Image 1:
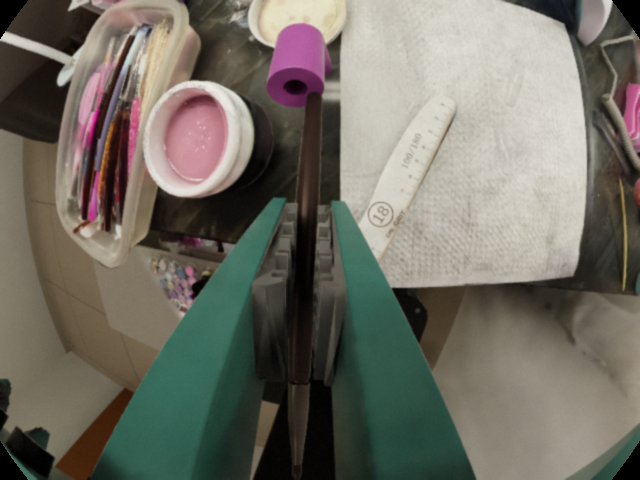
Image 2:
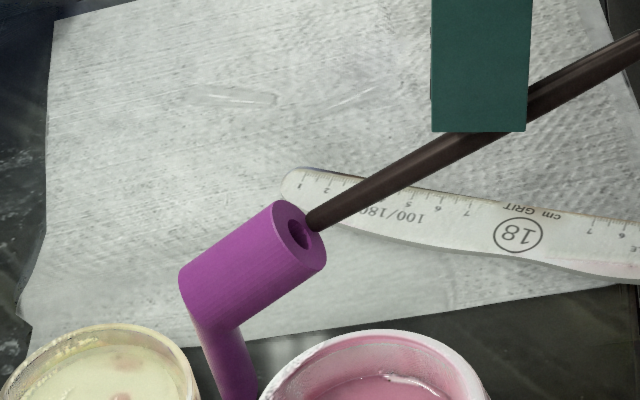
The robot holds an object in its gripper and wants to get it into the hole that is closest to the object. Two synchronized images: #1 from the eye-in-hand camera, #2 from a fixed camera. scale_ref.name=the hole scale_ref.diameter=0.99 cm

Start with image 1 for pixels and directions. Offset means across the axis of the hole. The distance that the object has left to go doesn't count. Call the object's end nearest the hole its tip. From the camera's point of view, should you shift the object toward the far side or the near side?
The near side

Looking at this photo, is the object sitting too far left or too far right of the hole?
It's sitting too far right.

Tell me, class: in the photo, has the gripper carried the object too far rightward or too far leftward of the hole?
It has carried it too far rightward.

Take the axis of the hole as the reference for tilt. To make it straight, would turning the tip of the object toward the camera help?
No
